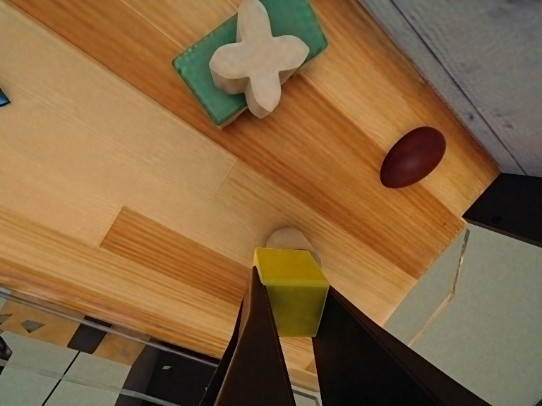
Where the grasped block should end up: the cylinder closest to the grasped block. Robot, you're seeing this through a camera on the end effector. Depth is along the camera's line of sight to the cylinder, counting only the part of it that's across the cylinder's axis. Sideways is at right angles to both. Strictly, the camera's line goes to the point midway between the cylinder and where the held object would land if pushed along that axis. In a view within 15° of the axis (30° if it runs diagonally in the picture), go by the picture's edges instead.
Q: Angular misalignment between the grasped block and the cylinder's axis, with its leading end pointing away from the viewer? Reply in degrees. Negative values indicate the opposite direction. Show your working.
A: If it were straight, the grasped block would be seen about 36° from end-on
It's seen about 35° from end-on
Its tail end leans 36 - 35 = 1° toward the viewer, so its leading end points away from the viewer
Answer: +1

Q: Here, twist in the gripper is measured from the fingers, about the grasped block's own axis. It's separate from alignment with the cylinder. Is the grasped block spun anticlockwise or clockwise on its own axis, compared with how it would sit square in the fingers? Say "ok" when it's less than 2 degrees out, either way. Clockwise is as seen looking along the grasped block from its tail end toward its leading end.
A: anticlockwise

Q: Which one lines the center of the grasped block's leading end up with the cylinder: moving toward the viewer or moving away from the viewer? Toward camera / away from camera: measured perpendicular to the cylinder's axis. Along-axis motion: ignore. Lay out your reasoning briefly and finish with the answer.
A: Leading end at (278, 272), cylinder at (298, 270)
Gap along the axis ≈ 2.2 mm
Pushed straight on, it lands at (277, 270)
Its miss has a component of 9.6 px toward the viewer
Scale that way ≈ 1.5 px/mm
Offset = 9.6 / 1.5 = 6.4 mm
Answer: away

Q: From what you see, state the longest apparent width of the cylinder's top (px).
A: 51 px

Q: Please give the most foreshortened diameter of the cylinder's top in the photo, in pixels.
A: 42 px

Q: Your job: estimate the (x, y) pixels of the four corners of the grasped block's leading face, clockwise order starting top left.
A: (255, 246), (308, 249), (298, 295), (248, 294)

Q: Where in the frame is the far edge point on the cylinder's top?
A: (306, 289)

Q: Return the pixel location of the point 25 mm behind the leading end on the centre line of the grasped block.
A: (289, 305)

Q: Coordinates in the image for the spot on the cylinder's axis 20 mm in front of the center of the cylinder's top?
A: (311, 294)

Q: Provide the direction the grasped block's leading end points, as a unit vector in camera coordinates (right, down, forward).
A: [-0.16, -0.26, 0.95]
